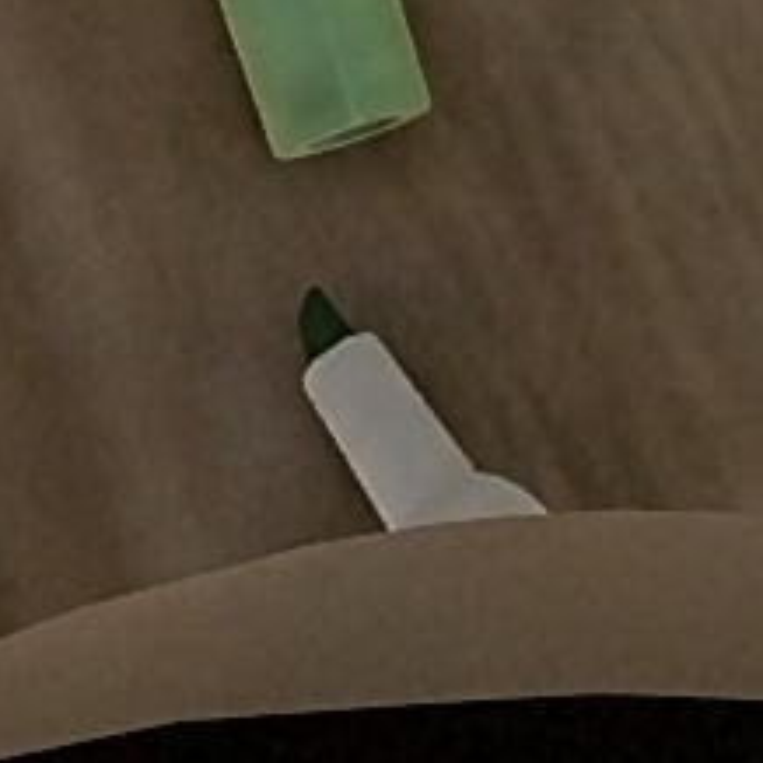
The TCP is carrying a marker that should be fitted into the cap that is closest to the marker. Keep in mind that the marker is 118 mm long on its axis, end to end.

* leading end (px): [305, 294]
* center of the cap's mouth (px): [354, 132]
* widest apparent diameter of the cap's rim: 101 px
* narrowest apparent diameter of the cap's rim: 10 px
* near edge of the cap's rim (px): [354, 127]
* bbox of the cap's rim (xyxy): [306, 116, 402, 149]
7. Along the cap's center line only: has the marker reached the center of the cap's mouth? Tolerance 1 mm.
no
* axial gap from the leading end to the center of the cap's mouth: 0.0130 m
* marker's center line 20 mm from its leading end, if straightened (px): [371, 501]
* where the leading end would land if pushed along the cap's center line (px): [263, 164]
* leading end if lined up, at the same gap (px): [397, 262]
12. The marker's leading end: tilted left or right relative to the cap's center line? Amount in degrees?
left, 15 degrees
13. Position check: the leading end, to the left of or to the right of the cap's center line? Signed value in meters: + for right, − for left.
-0.0091
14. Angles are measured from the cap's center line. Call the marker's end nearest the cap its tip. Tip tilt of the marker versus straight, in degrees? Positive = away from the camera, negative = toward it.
+16°
